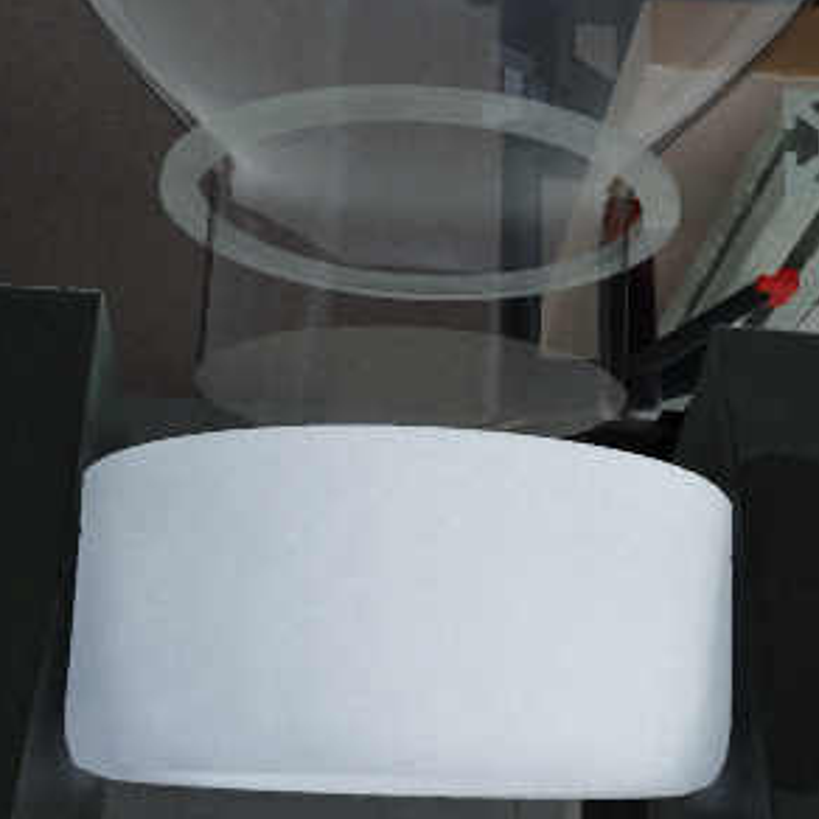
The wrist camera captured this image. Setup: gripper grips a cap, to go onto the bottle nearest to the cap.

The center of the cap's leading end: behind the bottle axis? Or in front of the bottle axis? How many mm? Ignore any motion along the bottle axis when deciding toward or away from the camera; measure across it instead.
12 mm in front
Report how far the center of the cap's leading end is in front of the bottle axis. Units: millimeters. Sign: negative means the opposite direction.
+12
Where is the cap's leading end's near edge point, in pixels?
[409, 422]
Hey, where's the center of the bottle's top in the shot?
[411, 394]
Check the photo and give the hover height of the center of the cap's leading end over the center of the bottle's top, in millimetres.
9
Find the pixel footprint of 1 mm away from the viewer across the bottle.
5.3
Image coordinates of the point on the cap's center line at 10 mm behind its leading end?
[396, 742]
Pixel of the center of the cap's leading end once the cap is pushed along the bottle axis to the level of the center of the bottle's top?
[414, 318]
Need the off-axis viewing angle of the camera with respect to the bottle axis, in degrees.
74
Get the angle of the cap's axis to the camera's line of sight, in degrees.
78
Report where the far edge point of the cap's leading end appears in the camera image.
[402, 560]
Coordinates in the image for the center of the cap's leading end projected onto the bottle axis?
[402, 556]
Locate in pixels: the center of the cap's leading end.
[405, 505]
